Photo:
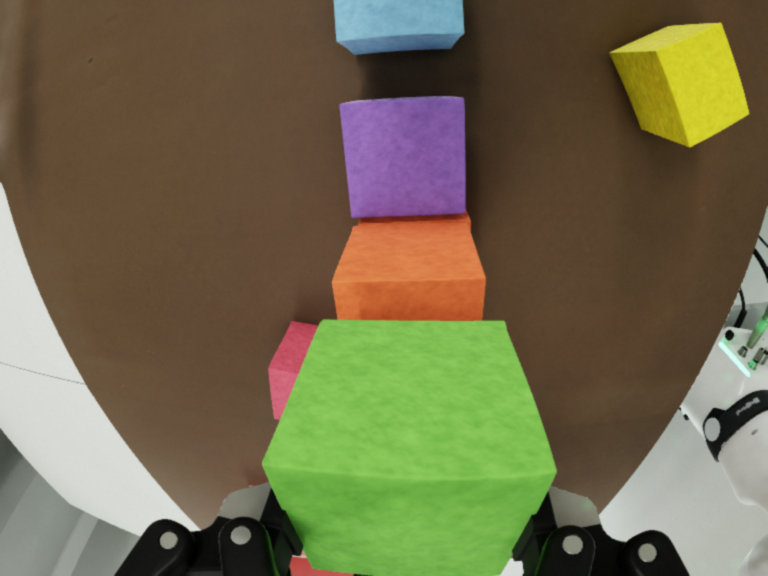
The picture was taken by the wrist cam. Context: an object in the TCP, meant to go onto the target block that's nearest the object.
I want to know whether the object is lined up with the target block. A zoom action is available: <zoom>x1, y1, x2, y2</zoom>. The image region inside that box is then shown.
<zoom>130, 106, 600, 576</zoom>
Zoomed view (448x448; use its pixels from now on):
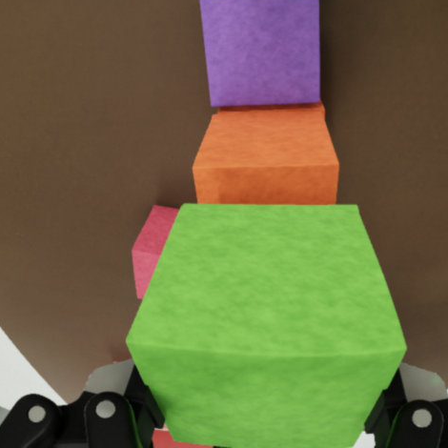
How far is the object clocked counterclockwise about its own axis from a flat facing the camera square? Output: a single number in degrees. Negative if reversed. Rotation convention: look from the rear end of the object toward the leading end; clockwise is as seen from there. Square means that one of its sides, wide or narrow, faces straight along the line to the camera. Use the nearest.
0.7
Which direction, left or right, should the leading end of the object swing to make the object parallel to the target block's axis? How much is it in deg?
0.9° left
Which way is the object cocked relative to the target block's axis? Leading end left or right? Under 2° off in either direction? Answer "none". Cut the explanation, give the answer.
none
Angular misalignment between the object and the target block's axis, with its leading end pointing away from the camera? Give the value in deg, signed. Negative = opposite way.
4.9
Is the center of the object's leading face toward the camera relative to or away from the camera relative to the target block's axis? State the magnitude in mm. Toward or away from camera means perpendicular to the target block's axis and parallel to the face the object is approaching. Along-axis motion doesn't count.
0.1 mm away
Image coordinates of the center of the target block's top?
(267, 224)
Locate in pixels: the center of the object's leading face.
(269, 271)
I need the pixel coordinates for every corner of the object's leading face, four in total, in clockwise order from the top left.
(183, 202), (357, 203), (337, 321), (200, 318)
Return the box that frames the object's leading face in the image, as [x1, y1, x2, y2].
[183, 202, 357, 321]
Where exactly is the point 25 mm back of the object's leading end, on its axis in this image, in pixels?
(268, 318)
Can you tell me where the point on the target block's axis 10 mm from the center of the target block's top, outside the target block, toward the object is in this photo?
(267, 239)
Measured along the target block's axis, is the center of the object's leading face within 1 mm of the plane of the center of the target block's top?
no
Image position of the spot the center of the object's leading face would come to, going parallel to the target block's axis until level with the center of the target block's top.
(269, 225)
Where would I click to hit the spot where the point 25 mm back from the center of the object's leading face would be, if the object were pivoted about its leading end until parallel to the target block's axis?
(269, 322)
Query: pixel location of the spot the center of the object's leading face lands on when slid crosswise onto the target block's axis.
(266, 270)
